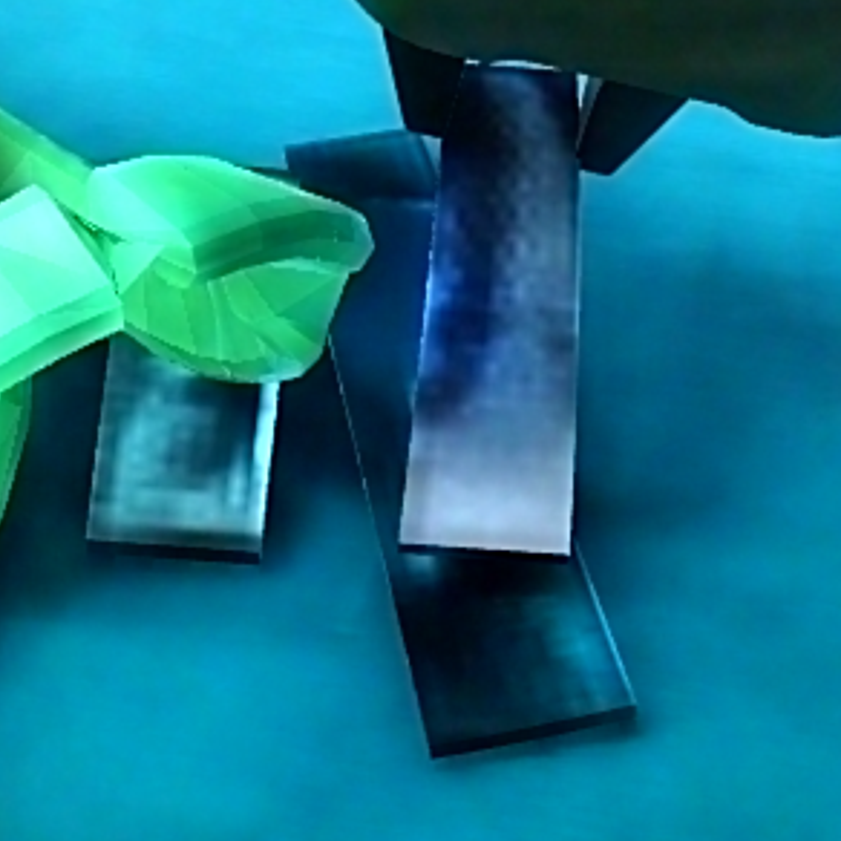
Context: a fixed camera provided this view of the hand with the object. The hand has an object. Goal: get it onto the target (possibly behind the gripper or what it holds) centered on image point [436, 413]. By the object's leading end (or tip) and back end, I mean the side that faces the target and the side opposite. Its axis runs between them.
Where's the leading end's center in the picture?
(494, 308)

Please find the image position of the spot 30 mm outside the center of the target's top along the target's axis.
(432, 169)

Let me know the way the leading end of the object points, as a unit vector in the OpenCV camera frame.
[-0.12, 0.60, 0.79]

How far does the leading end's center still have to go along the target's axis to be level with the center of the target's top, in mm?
10 mm

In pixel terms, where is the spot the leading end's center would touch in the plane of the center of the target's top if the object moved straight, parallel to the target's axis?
(494, 383)

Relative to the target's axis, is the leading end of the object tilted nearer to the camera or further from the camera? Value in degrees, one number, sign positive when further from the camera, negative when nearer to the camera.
+13

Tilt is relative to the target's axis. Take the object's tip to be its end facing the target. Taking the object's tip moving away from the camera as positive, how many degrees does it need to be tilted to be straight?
-13°

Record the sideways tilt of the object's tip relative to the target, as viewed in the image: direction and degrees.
Left, 5°

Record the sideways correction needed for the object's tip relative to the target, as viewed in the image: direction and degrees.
Right, 5°

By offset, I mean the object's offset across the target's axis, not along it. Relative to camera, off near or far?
Far

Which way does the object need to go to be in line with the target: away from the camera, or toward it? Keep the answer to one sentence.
It needs to go toward the camera.

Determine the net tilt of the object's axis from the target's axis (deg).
14
